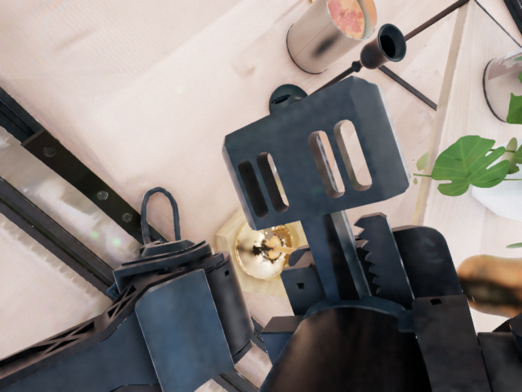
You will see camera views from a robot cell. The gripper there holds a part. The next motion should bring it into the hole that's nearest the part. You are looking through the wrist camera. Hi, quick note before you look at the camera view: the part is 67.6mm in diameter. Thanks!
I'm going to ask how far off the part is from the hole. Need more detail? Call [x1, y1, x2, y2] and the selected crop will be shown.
[200, 210, 320, 330]
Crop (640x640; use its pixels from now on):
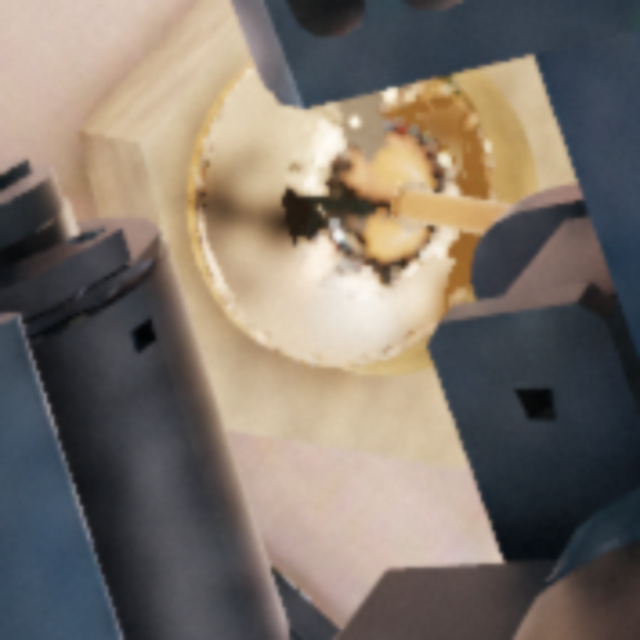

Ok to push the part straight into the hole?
No. Shift the part 13.1 mm away from the camera. Then slide it straight in.
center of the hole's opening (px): [396, 205]
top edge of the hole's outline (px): [428, 43]
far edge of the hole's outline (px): [535, 234]
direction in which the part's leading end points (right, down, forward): [-0.41, 0.08, 0.91]
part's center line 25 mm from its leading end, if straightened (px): [398, 205]
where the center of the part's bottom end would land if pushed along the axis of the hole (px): [341, 193]
